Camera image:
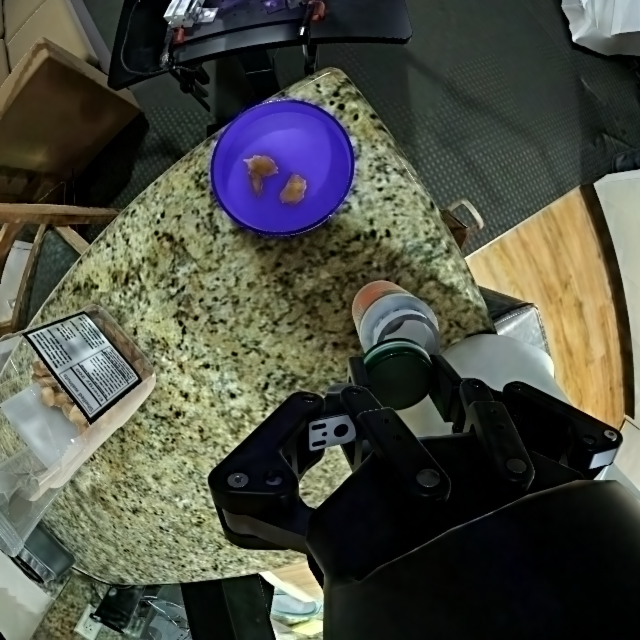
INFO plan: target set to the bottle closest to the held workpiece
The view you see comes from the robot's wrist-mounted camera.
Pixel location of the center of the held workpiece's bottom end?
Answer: (394, 368)
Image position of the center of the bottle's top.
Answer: (409, 346)
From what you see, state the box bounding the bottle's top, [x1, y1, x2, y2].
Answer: [376, 314, 440, 377]
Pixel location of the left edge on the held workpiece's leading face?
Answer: (358, 368)
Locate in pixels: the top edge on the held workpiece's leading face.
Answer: (398, 337)
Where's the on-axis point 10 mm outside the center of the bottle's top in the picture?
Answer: (413, 352)
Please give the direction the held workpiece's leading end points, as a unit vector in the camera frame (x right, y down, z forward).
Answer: [0.02, -0.46, 0.89]
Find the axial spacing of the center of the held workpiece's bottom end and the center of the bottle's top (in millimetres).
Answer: 6.8 mm
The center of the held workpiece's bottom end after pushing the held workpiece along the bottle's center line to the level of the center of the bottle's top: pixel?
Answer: (392, 363)
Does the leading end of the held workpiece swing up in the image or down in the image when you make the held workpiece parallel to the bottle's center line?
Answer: Down
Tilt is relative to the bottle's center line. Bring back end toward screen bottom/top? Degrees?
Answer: Toward screen top, 13.7°
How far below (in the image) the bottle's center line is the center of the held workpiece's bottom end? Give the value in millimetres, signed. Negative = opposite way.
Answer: 10.2
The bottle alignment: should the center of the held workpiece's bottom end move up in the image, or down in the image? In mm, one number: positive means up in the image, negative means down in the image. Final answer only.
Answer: 10.2
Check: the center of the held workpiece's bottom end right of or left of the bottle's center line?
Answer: Left
